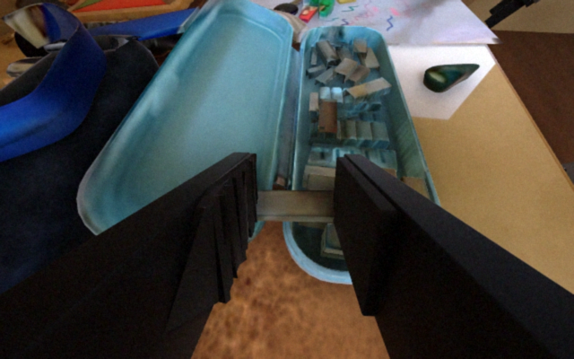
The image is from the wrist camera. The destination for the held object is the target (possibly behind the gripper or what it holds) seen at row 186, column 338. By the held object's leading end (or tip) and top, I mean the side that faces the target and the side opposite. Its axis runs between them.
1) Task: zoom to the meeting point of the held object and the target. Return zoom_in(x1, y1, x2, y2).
zoom_in(120, 40, 430, 350)
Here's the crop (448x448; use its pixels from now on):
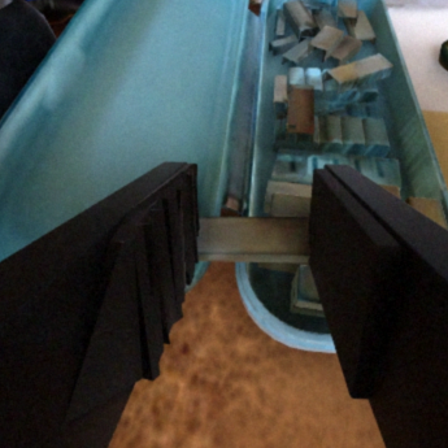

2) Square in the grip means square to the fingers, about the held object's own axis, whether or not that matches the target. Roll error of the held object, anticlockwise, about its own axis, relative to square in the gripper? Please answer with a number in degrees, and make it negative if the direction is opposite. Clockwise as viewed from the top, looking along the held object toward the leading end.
1

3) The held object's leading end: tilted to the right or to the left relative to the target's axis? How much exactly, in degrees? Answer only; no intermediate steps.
0°

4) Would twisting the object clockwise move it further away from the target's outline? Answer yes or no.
No

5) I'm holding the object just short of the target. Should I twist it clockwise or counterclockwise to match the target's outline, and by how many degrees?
Clockwise, 9 degrees.

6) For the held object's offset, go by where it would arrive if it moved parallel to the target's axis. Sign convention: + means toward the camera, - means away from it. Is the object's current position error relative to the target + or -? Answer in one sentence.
The error is +.

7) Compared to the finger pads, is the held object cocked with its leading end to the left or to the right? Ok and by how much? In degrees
0°

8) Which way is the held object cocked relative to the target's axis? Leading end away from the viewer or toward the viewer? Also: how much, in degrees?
0°

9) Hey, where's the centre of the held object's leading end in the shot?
(253, 243)

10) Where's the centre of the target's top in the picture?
(316, 210)

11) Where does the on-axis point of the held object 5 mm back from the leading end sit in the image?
(253, 236)

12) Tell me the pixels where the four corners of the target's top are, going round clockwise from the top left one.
(271, 190), (364, 203), (365, 232), (267, 218)

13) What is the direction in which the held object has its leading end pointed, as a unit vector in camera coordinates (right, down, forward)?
[0.03, 0.51, 0.86]

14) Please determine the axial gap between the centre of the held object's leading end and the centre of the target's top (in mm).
7 mm

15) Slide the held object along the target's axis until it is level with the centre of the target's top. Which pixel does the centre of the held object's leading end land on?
(253, 251)

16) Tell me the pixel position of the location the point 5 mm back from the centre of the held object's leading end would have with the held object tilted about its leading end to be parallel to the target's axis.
(253, 236)

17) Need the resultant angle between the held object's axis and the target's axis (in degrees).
1°
